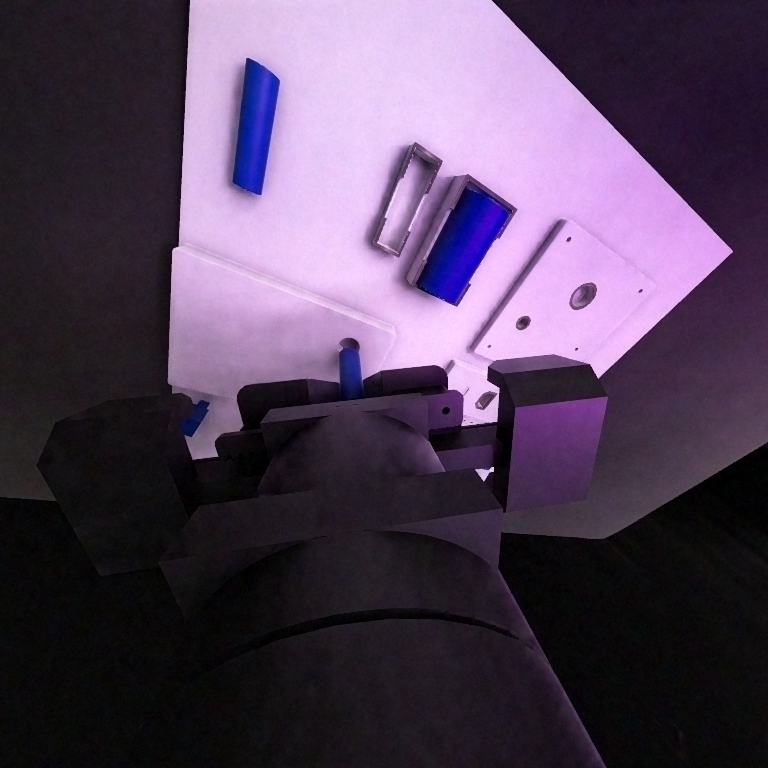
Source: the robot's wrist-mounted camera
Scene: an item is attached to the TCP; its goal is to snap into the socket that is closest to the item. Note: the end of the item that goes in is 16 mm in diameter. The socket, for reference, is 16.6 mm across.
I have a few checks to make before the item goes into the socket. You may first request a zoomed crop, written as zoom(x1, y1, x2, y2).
zoom(290, 290, 400, 400)
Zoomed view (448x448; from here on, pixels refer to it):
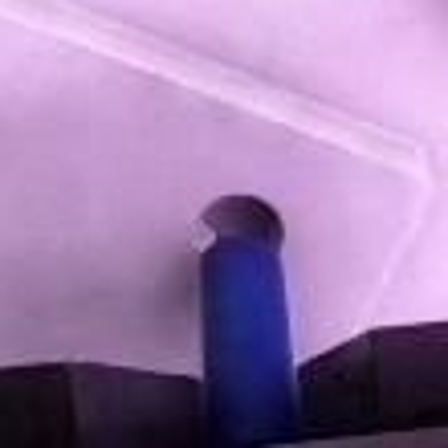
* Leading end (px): (240, 266)
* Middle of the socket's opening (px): (239, 234)
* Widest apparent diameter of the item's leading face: 85 px
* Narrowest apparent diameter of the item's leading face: 64 px
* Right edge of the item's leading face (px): (283, 264)
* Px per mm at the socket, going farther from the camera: 4.6
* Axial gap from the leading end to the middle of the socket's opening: 7.8 mm
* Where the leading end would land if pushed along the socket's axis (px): (239, 246)

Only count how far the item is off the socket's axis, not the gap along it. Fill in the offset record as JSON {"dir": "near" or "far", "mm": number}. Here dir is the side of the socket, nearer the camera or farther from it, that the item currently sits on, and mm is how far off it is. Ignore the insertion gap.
{"dir": "far", "mm": 2.5}

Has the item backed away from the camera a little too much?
Yes

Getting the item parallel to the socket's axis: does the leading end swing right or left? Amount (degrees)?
Right, 1 deg

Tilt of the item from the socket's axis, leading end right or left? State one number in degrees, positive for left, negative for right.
1

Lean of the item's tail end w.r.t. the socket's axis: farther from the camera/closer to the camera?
Farther

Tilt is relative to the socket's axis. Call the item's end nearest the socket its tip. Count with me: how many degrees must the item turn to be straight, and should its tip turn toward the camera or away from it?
12 degrees, away from the camera.
